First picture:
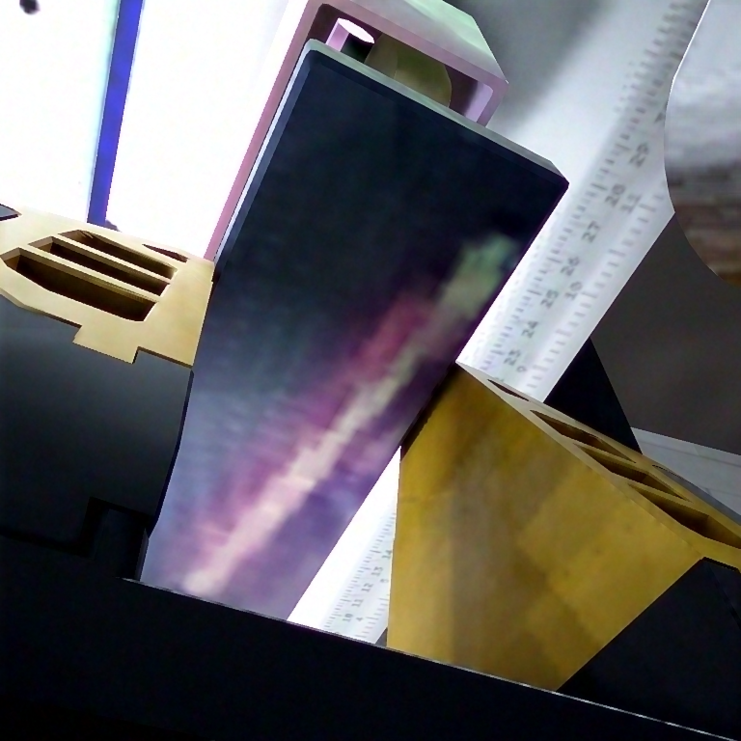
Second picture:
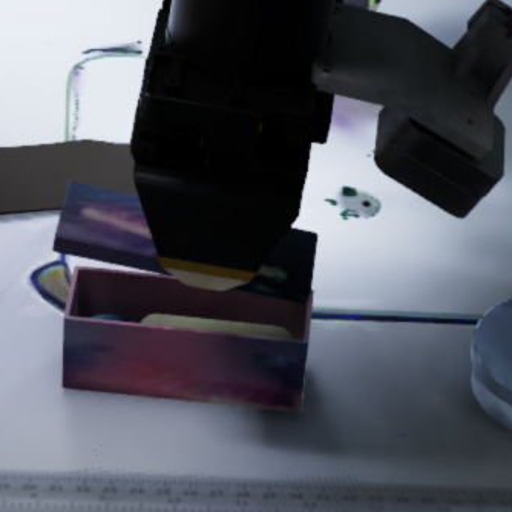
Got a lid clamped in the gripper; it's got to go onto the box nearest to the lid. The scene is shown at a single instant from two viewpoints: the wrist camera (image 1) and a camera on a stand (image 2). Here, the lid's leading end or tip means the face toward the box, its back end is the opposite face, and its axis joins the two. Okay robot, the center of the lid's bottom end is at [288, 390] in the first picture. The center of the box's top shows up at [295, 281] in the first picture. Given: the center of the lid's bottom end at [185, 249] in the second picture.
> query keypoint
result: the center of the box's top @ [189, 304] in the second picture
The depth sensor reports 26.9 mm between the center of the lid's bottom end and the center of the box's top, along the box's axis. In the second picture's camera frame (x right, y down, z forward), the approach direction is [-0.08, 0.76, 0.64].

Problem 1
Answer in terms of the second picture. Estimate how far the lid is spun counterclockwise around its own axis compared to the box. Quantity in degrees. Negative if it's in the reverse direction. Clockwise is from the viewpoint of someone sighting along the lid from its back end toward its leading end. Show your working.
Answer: Across its leading end, its midline runs from [59, 223] to [311, 275]
Matched to the box, that would run from [58, 224] to [311, 274]
So it's rolled about 1° clockwise
So: -1

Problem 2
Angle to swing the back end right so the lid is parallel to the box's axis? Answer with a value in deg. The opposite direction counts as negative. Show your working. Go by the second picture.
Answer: Leading end at [185, 249]
10 mm back along its center line: [190, 228]
If it were straight, that would be at [186, 228]
The difference has a component of 3.2 px right
At about 2.66 px/mm, that's 3.2 / 2.66 = 1.2 mm
Its back end leans asin(1.2 / 10) = 7° that way, so its leading end points left
So: -7

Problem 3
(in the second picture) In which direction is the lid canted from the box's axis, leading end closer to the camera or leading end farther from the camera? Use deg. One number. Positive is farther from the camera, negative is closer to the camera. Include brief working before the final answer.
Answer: Leading end at [185, 249]
10 mm back along its center line: [190, 228]
If it were straight, that would be at [186, 228]
The difference has a component of 0.5 px farther from the camera
At about 1.62 px/mm, that's 0.5 / 1.62 = 0.3 mm
Its back end leans asin(0.3 / 10) = 2° that way, so its leading end points closer to the camera
So: -2

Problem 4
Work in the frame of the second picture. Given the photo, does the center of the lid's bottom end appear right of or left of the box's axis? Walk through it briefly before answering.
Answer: Leading end at [185, 249], box at [189, 304]
Gap along the axis ≈ 26.9 mm
Pushed straight on, it lands at [182, 304]
Its miss has a component of 7.3 px left
Scale that way ≈ 2.6 px/mm
Offset = 7.3 / 2.6 = 2.8 mm
So: left
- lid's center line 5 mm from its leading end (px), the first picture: [287, 409]
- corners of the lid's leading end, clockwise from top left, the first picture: [309, 35], [556, 164], [274, 610], [86, 560]
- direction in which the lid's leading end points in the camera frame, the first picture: [-0.07, -0.55, 0.83]
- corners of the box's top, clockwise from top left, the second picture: [75, 266], [312, 290], [306, 343], [63, 318]
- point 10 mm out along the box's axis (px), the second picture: [190, 284]
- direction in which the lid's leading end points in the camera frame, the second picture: [-0.20, 0.77, 0.61]
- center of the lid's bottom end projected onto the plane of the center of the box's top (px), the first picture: [292, 293]

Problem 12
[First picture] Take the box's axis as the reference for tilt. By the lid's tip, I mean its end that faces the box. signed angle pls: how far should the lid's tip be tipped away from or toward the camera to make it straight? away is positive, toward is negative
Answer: -7°
